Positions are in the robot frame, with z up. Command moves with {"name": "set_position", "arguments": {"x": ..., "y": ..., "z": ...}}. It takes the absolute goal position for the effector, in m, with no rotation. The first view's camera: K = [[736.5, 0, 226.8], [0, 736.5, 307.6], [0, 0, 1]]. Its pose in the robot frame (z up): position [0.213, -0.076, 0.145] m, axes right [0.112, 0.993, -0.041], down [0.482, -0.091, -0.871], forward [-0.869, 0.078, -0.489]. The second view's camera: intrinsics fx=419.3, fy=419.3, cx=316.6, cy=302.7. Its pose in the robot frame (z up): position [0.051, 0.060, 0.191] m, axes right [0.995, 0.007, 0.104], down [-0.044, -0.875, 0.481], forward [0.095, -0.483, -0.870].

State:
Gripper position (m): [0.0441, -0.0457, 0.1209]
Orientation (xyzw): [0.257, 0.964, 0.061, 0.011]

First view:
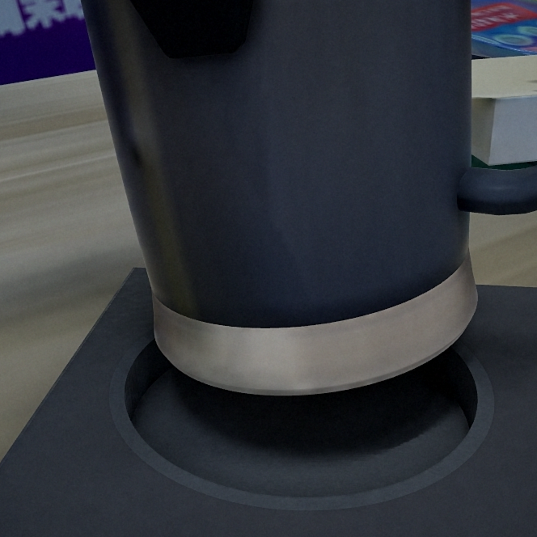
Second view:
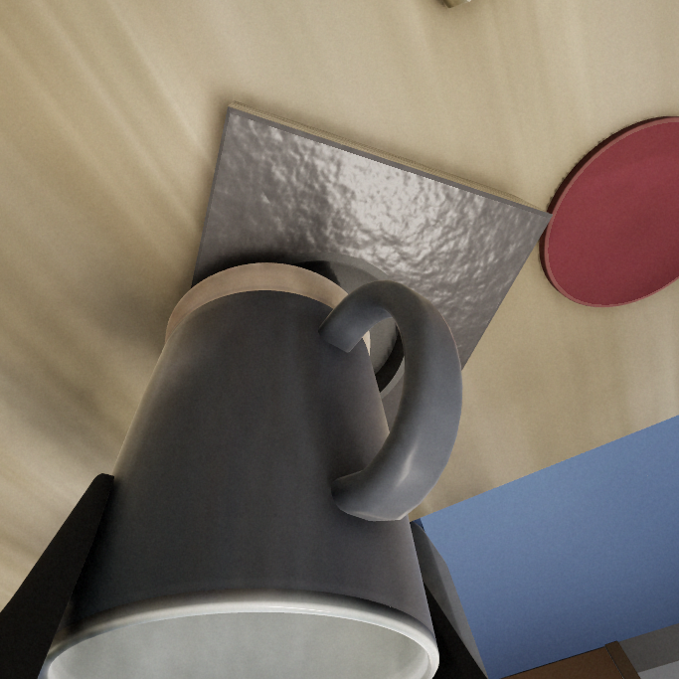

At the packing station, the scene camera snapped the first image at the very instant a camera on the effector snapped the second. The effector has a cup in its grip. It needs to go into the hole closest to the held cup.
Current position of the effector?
[0.0441, -0.0457, 0.1209]
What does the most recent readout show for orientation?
[0.257, 0.964, 0.061, 0.011]
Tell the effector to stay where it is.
{"name": "set_position", "arguments": {"x": 0.0441, "y": -0.0457, "z": 0.1209}}
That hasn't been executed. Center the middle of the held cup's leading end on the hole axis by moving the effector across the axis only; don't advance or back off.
{"name": "set_position", "arguments": {"x": 0.0630, "y": -0.0533, "z": 0.1209}}
